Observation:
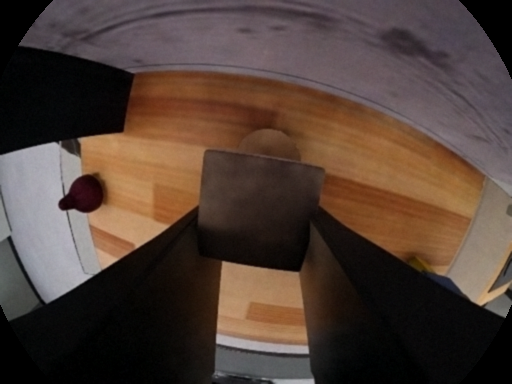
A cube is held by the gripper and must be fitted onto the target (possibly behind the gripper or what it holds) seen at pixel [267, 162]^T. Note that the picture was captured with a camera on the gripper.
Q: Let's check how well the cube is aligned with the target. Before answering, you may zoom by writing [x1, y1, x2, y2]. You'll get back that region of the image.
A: [150, 60, 370, 280]
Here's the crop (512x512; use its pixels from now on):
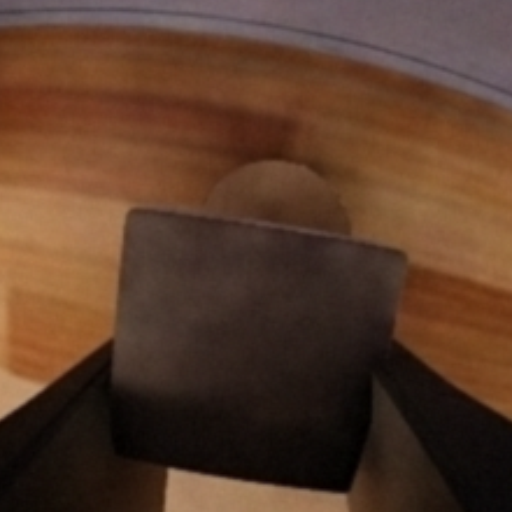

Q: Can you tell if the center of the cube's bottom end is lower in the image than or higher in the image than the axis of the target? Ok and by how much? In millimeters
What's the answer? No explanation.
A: Lower, 7.9 mm

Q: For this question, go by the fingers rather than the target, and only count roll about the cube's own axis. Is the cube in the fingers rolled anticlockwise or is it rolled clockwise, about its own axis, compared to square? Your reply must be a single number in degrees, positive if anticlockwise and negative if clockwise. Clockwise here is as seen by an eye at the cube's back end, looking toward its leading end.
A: -13

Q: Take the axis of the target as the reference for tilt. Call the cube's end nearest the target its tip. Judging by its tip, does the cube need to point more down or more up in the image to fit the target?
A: up

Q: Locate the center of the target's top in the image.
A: [273, 238]

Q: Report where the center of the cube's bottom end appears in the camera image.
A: [251, 331]

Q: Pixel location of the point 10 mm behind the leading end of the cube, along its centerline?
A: [247, 357]

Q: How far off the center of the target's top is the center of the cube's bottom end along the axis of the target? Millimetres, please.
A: Hard to tell when looking along the axis: probably 23 to 34 mm. A look from the side would settle it.

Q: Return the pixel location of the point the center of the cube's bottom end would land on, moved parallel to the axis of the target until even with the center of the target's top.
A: [260, 280]
